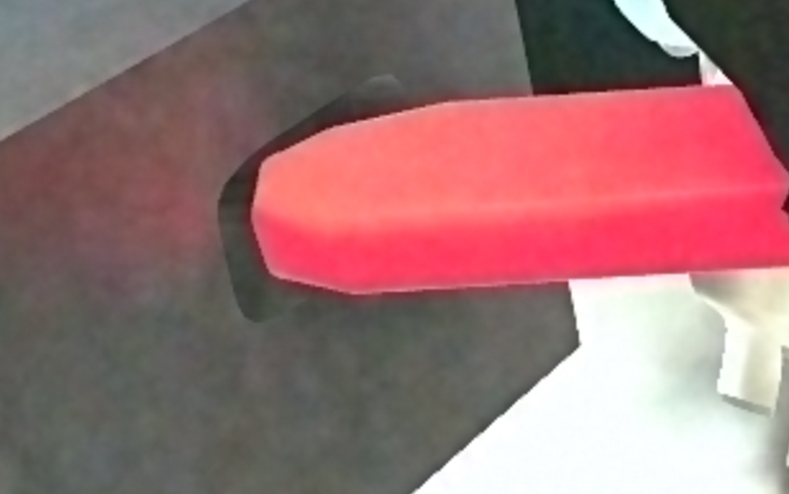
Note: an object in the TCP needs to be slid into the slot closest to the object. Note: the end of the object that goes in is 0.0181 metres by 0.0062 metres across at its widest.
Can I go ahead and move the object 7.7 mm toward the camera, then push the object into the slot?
No. That move goes the wrong way. Twist the object 5.2° clockwise, as seen from its tail end. Move the object 7.7 mm away from the camera. Then push it straight in.
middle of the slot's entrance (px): (325, 196)
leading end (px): (284, 197)
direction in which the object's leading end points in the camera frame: [-0.85, 0.00, 0.53]
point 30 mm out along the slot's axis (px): (737, 199)
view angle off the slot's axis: 55.2°
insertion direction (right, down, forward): [-0.85, -0.03, 0.52]
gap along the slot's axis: 2.2 mm
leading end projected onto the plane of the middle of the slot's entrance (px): (256, 197)
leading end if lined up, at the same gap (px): (353, 196)
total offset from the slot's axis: 7.7 mm
